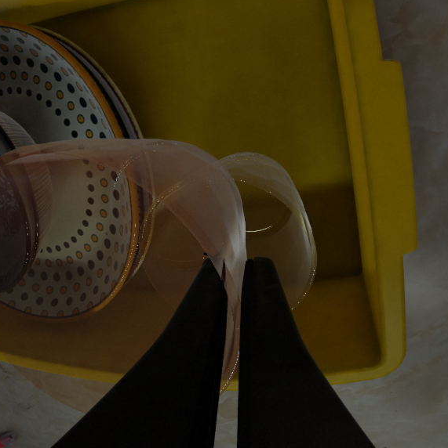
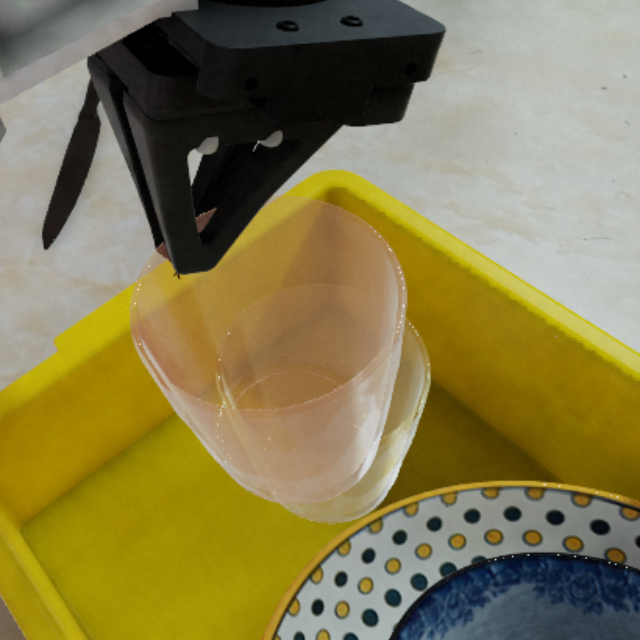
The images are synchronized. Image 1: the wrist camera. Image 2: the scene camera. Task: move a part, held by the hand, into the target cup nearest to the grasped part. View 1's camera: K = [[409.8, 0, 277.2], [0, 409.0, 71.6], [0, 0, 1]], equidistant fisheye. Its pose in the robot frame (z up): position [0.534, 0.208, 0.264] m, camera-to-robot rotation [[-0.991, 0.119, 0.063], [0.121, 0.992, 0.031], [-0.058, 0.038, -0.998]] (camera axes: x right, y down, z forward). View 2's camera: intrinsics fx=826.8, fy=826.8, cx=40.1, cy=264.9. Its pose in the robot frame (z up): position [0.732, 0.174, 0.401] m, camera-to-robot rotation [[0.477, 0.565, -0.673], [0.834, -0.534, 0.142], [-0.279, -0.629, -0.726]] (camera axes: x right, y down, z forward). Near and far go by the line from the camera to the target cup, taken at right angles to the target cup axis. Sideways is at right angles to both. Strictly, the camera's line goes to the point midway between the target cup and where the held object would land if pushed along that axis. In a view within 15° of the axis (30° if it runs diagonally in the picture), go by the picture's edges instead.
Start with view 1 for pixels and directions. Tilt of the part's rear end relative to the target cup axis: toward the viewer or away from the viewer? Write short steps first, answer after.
If it were straight, the part would be seen about 28° from end-on
It's seen about 25° from end-on
Its rear end leans 28 - 25 = 3° toward the viewer, so its leading end points away from the viewer
So: toward

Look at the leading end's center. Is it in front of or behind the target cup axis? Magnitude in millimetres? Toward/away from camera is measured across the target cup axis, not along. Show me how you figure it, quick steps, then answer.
View 1: leading end at (174, 208), target cup at (224, 260)
View 2: leading end at (294, 429), target cup at (318, 363)
Let g be the gap along the axis, d the offset away from view 1's camera, and s the offset to the right in view 1
s ≈ -31.3 mm
In view 1 it looks -13.3 mm out along the axis: 0.51 g + 0.85 d + 0.14 s = -13.3
In view 2 it looks -10.7 mm across the axis (right is positive): 1.0 d - 0.04 s = -10.7
Solving: g = 2.4 mm, d = -12.0 mm
So: 12.0 mm in front

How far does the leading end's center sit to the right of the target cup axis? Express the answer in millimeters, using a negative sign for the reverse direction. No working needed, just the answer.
-31.3

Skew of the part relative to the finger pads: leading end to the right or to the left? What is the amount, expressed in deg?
6° right
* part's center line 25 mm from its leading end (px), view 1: (156, 226)
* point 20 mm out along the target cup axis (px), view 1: (216, 281)
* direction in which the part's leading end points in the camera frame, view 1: [0.04, 0.02, 1.00]
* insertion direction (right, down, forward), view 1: [0.06, -0.04, 1.00]
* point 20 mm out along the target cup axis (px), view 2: (316, 336)
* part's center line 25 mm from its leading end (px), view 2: (286, 398)
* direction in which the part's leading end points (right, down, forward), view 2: [0.34, 0.61, 0.72]
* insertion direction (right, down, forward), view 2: [0.28, 0.63, 0.73]
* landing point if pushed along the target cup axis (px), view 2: (294, 432)
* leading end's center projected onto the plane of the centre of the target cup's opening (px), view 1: (176, 206)
